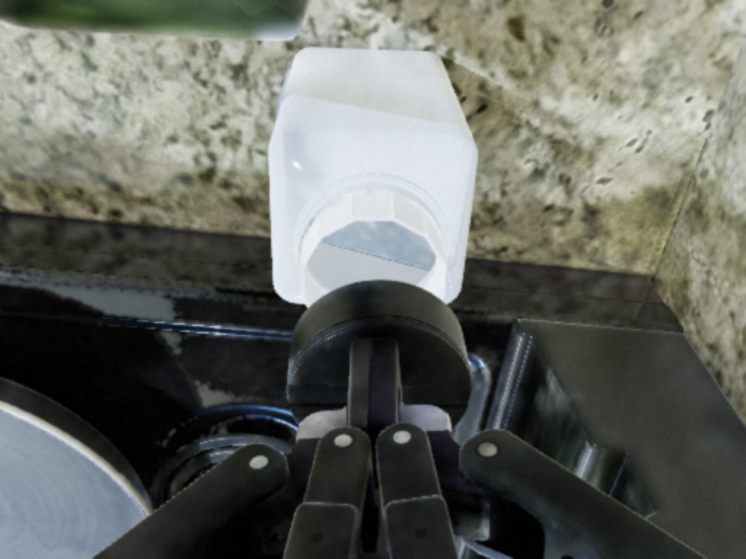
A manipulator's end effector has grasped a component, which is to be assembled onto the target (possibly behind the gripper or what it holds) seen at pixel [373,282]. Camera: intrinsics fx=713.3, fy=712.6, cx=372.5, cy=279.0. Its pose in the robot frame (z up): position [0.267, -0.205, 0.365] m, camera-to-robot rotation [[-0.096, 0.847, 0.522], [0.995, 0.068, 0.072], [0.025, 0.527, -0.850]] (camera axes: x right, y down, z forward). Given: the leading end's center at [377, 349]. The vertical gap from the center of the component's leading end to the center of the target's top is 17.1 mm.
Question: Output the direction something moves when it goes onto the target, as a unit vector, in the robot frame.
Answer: [0.00, 0.00, -1.00]
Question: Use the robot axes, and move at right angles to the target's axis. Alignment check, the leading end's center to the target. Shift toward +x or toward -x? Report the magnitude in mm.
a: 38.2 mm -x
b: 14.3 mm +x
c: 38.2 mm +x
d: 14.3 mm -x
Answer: d
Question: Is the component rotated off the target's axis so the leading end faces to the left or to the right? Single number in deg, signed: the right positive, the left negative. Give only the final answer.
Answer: -1
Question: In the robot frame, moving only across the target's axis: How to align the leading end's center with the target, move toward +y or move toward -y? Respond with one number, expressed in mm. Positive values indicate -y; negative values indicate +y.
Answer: +2.3
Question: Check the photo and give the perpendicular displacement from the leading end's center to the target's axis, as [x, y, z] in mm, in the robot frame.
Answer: [-14.3, -2.3, 0.0]
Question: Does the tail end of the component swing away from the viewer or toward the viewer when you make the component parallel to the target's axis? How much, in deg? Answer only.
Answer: 4° toward
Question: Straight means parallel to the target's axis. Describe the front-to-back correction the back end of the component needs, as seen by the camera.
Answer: Leaning toward the camera
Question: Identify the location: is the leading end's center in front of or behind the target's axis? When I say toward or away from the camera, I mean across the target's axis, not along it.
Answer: Behind
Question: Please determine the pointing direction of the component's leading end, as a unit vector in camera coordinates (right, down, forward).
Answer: [-0.04, -0.58, 0.82]
